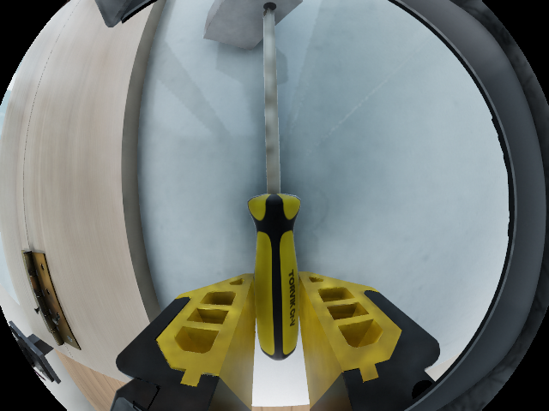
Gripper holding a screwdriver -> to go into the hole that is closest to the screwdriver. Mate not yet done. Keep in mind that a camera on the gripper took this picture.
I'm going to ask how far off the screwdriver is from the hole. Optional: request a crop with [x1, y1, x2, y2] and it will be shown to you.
[230, 0, 330, 100]
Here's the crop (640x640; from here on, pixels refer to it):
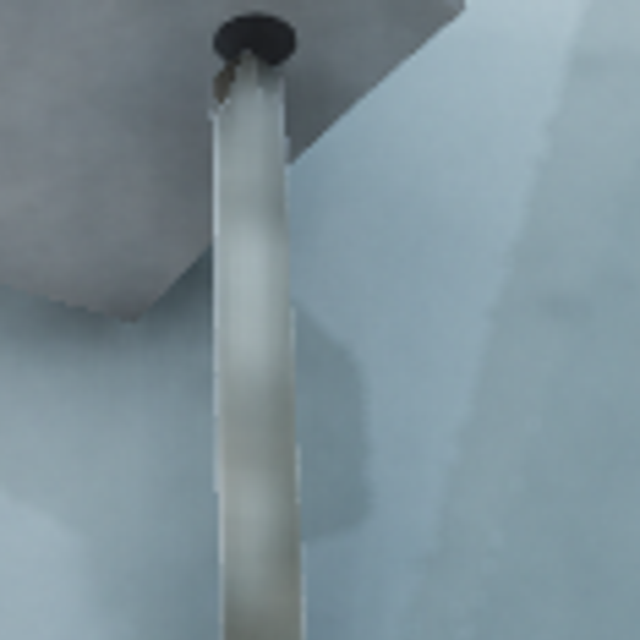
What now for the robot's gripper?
Swing the screwdriver's back end 6° towards the camera, pivoting on its leading end. Move the screwdriver 0.7 mm right. Then slide it straight in.
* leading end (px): (246, 57)
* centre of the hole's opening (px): (255, 41)
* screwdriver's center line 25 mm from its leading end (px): (252, 286)
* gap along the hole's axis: 2.0 mm
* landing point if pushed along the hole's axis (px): (246, 43)
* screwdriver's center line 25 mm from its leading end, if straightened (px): (251, 261)
